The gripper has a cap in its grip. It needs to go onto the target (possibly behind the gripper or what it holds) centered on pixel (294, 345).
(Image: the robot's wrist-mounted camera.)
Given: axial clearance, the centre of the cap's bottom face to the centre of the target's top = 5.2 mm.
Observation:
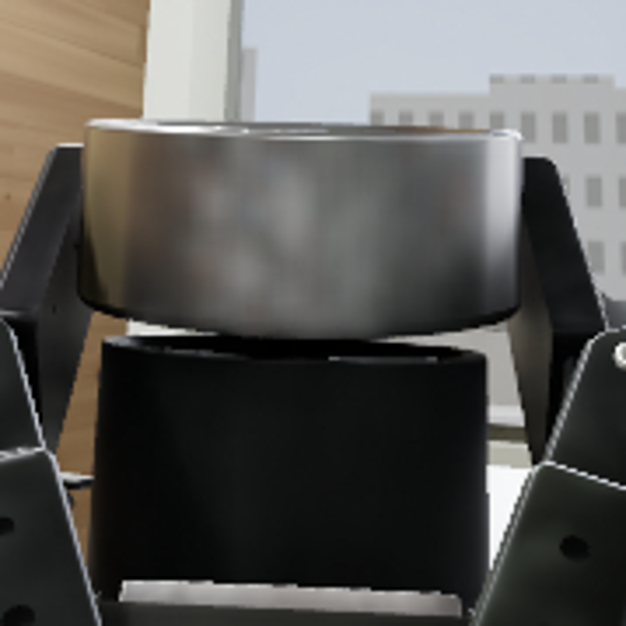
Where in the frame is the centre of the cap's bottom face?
(298, 302)
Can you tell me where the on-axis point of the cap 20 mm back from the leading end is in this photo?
(302, 141)
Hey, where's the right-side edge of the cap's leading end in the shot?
(520, 308)
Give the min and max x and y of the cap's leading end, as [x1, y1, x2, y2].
[75, 273, 522, 342]
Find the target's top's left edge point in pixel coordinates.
(102, 337)
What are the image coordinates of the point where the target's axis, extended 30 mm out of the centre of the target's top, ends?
(302, 104)
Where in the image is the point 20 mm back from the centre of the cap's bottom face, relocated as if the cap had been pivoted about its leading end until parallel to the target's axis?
(304, 141)
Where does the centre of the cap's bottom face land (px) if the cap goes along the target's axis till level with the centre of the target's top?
(297, 345)
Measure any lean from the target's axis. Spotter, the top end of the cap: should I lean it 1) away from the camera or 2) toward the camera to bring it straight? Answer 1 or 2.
1
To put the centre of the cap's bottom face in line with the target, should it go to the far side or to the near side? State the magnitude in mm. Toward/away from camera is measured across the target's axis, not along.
Hard to tell from this view: probably between 10 mm to the near side and 20 mm to the far side. I'd look again from closer, or from another side.
